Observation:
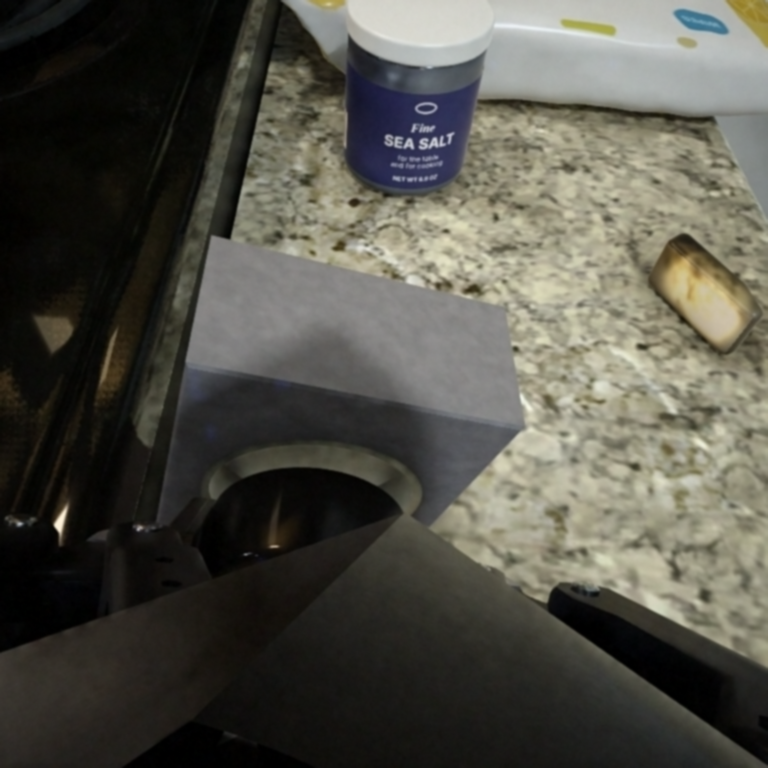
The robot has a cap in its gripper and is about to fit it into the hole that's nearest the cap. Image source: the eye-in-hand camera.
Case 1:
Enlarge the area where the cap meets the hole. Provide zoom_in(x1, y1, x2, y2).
zoom_in(120, 330, 460, 670)
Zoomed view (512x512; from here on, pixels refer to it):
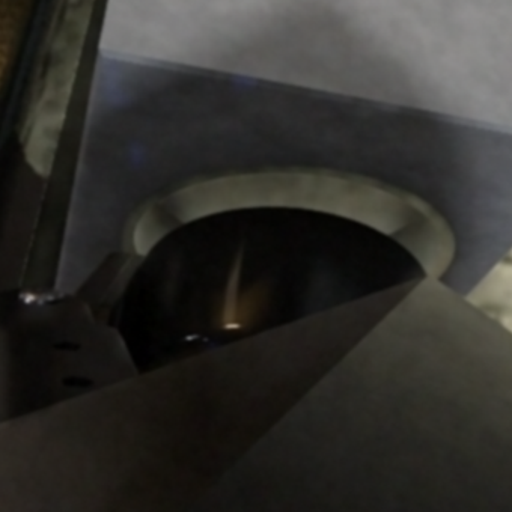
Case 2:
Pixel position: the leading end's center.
(286, 294)
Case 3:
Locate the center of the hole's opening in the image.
(289, 250)
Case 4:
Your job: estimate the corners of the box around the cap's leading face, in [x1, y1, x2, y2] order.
[139, 205, 431, 367]
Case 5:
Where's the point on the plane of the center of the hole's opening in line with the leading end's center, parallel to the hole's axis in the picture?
(289, 242)
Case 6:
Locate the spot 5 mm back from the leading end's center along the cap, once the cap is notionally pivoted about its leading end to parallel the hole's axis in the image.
(285, 324)
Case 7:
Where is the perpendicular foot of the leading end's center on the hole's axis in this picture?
(286, 302)
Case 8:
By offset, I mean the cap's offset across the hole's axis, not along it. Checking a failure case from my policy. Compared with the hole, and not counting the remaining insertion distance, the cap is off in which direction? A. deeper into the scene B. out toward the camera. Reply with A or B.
B
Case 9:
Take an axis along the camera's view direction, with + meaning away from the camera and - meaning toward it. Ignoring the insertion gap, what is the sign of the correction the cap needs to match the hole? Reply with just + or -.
+
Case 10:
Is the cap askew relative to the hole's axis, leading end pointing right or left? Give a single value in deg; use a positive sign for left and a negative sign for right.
-2.5
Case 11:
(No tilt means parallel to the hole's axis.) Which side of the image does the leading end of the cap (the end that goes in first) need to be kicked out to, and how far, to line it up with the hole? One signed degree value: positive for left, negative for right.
2.5°
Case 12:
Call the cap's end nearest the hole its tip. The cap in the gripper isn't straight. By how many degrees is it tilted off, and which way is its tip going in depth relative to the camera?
8.5°, tip away from the camera
